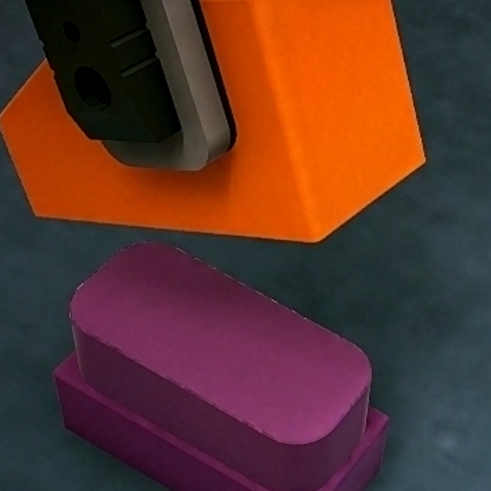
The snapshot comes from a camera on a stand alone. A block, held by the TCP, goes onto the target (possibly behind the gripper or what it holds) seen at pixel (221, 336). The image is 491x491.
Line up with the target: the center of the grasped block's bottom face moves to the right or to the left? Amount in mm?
1.6 mm left

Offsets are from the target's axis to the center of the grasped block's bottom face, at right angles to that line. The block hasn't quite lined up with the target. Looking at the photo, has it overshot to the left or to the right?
It has overshot to the right.

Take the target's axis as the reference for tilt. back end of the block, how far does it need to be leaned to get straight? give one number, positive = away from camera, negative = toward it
-24°

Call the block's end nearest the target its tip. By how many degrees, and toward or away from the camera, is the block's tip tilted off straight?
24 degrees, toward the camera.

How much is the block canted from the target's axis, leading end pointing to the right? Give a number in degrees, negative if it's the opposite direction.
15

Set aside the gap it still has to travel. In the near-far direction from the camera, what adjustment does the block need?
Move it farther from the camera.

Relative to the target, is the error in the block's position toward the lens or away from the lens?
Toward the lens
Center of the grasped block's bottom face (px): (226, 190)
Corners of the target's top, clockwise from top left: (48, 311), (144, 226), (390, 361), (308, 460)
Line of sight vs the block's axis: 70°
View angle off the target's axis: 39°
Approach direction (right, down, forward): [-0.16, 0.59, 0.79]
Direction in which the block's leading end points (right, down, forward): [0.17, 0.83, 0.53]
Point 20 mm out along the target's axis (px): (219, 268)
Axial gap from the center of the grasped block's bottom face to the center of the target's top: 41.0 mm
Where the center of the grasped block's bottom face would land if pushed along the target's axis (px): (229, 341)
